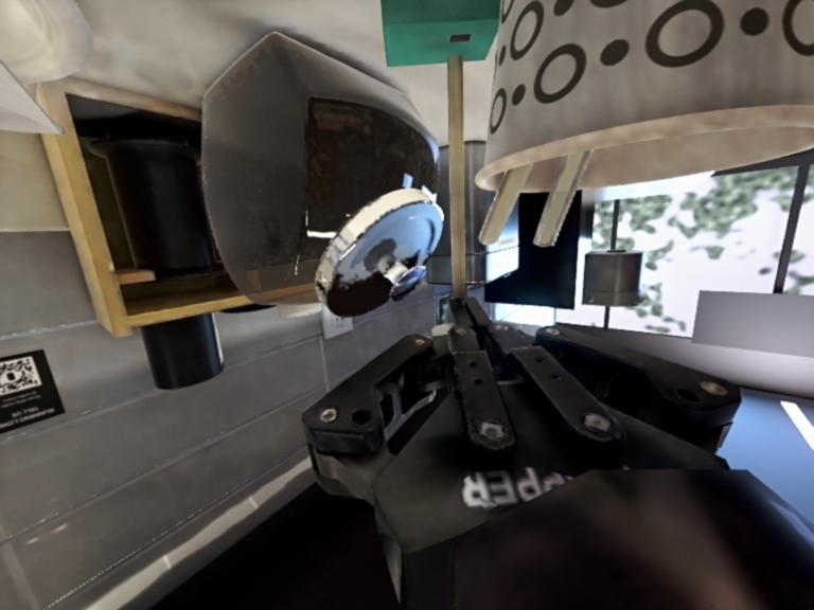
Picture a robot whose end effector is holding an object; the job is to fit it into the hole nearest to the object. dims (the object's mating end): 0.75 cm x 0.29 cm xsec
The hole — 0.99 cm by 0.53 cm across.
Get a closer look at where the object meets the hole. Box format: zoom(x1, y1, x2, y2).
zoom(390, 0, 510, 120)
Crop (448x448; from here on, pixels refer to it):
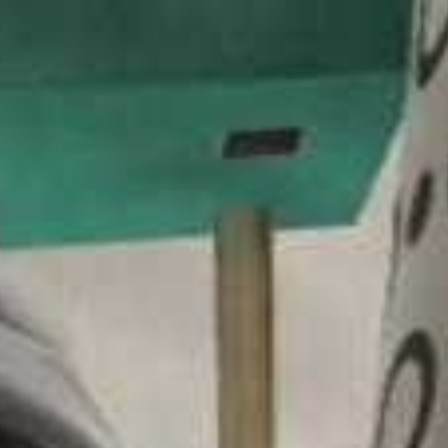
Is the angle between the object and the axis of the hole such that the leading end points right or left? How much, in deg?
0.2° right
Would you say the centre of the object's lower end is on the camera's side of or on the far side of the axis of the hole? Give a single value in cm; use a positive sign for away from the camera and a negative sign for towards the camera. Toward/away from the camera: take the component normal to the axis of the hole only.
+0.3
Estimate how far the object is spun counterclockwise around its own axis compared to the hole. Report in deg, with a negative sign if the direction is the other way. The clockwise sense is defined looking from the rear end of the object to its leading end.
-2.5
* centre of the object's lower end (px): [243, 212]
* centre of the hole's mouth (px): [262, 143]
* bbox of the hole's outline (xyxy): [220, 125, 307, 159]
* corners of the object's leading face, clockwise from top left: [217, 206], [274, 204], [269, 217], [213, 219]
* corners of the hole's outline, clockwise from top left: [226, 131], [307, 125], [298, 153], [220, 159]
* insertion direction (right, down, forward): [-0.06, -0.97, -0.22]
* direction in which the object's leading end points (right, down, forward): [-0.06, -0.97, -0.22]
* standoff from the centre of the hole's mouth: 0.6 cm
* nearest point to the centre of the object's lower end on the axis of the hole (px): [263, 194]
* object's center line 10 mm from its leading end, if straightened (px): [245, 300]
